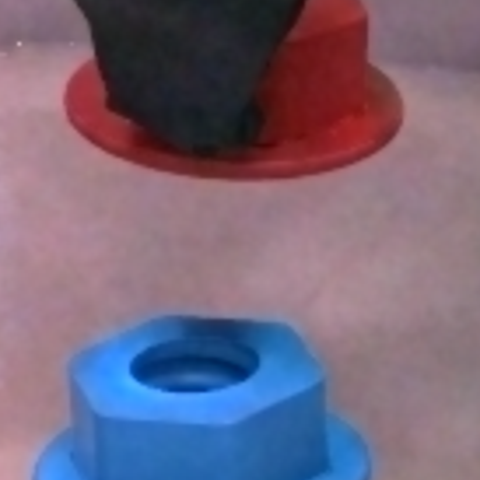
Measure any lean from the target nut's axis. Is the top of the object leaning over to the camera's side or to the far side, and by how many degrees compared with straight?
To the camera's side, 2 degrees.
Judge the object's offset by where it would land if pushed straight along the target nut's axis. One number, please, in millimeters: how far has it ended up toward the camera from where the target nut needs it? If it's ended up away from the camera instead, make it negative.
-12 mm
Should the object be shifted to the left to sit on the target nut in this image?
Yes
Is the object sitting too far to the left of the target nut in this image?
No
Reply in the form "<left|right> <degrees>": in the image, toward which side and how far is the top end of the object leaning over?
right 5
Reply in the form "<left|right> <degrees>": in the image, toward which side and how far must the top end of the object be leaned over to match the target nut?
left 5
